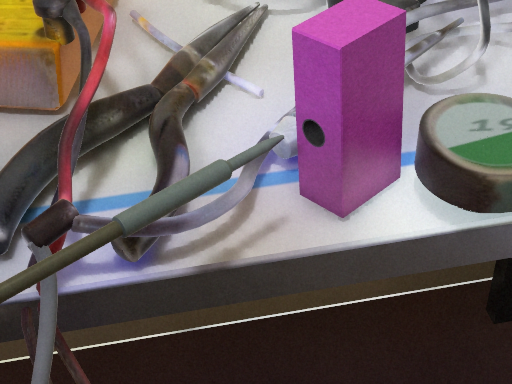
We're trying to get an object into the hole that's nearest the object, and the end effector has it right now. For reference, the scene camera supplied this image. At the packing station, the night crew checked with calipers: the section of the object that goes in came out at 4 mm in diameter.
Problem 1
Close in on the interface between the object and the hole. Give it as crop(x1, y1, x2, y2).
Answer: crop(230, 60, 360, 190)
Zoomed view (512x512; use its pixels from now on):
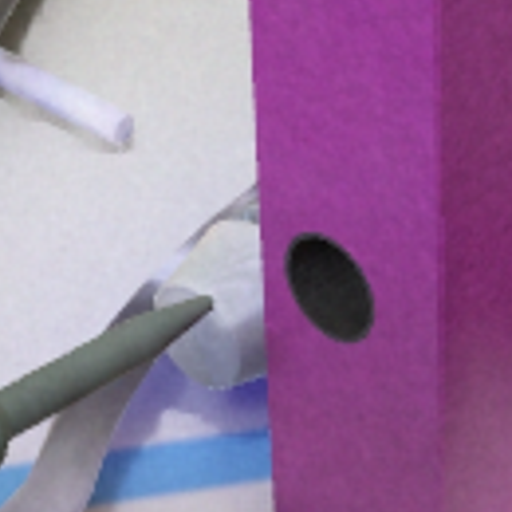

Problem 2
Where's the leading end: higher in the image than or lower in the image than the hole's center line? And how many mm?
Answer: Higher, 5 mm

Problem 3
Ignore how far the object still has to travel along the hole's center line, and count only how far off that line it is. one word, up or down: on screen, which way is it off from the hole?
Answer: up

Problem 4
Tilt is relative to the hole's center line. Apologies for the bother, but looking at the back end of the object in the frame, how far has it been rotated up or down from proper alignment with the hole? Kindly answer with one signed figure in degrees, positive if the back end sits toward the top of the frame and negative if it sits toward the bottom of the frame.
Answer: +2°

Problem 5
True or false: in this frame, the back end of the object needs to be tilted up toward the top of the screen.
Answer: False

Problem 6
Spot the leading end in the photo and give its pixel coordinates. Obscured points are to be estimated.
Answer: (210, 300)

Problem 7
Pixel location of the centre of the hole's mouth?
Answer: (329, 287)

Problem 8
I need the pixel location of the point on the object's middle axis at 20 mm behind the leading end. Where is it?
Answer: (39, 395)

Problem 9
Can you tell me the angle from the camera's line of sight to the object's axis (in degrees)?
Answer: 55°

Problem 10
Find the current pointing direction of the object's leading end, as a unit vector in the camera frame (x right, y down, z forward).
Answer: [0.73, -0.43, 0.53]

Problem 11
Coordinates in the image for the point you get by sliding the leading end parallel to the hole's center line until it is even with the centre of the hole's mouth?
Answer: (307, 241)

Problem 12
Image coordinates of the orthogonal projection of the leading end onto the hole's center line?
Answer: (233, 347)

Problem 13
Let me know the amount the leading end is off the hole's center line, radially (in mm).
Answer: 5 mm

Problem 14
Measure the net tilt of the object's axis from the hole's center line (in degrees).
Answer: 2°
